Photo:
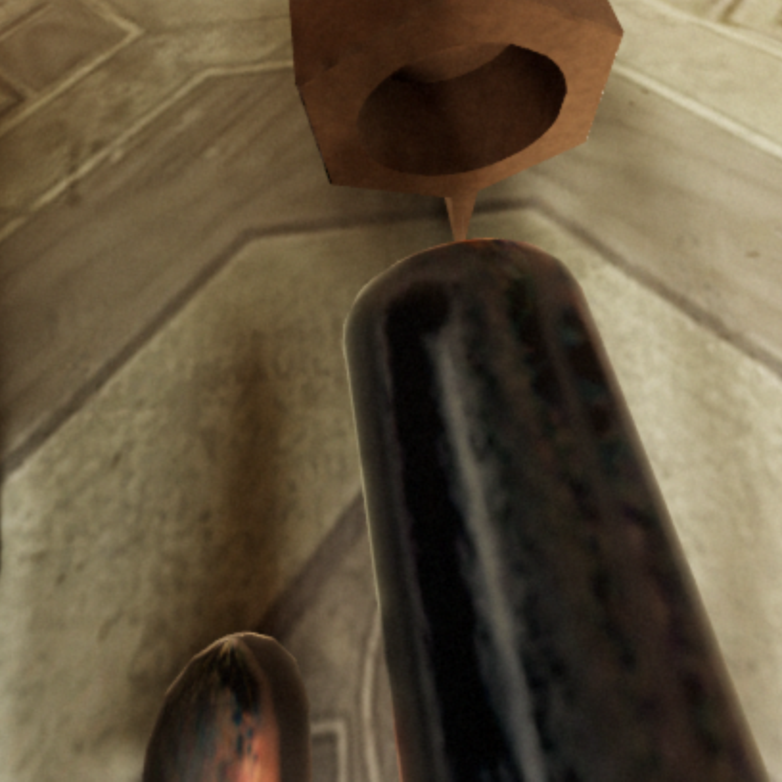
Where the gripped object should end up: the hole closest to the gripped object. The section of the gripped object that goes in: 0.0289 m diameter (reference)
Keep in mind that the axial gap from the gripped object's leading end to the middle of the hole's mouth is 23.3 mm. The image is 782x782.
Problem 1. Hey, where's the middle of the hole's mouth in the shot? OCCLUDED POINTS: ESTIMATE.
(462, 118)
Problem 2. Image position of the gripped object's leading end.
(452, 274)
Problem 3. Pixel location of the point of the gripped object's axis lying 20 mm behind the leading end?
(492, 446)
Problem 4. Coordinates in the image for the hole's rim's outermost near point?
(449, 46)
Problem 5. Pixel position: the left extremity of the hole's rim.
(359, 143)
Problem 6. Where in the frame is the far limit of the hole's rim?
(472, 171)
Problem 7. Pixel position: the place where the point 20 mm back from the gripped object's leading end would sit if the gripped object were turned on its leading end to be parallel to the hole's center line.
(489, 448)
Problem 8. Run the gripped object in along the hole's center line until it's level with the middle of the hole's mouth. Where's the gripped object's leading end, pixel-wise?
(420, 124)
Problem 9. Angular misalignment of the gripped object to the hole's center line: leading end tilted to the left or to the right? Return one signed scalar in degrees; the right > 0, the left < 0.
-1
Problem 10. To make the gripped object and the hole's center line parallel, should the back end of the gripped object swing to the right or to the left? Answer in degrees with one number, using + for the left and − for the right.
1
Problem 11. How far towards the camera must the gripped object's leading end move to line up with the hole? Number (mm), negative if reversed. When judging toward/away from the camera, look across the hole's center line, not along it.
-1
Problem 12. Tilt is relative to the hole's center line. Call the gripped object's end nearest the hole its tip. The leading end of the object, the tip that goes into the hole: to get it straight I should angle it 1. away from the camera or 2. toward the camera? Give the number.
2
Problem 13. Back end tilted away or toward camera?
toward
